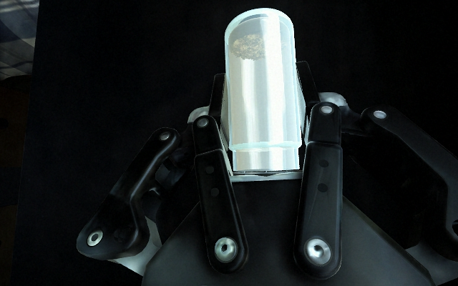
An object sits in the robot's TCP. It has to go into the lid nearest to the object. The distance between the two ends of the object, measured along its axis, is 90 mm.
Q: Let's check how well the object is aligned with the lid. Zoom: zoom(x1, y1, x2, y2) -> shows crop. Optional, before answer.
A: zoom(190, 10, 400, 220)
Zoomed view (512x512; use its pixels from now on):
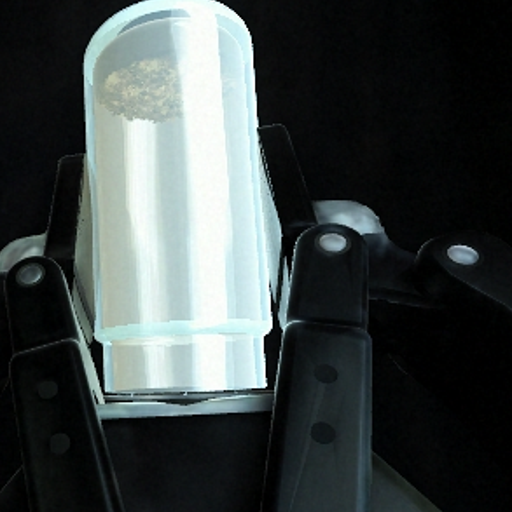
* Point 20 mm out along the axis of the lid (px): [186, 311]

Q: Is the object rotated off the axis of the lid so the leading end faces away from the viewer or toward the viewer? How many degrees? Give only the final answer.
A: 2 deg away

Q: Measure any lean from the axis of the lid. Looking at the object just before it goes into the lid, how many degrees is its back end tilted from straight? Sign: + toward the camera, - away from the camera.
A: +2°
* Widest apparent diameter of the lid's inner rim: 174 px
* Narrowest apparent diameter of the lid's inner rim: 4 px
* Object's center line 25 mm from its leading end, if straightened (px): [177, 288]
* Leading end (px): [183, 389]
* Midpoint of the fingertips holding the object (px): [170, 170]

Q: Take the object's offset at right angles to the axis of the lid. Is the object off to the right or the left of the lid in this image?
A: The left

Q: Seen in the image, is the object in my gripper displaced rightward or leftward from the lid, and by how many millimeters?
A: Leftward, 1.9 mm
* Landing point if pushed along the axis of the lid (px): [183, 393]
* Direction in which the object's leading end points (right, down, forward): [0.04, 0.99, -0.09]

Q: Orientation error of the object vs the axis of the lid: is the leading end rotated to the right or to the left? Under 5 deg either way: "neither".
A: neither
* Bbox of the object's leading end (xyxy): [105, 385, 265, 394]
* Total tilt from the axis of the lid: 2 deg
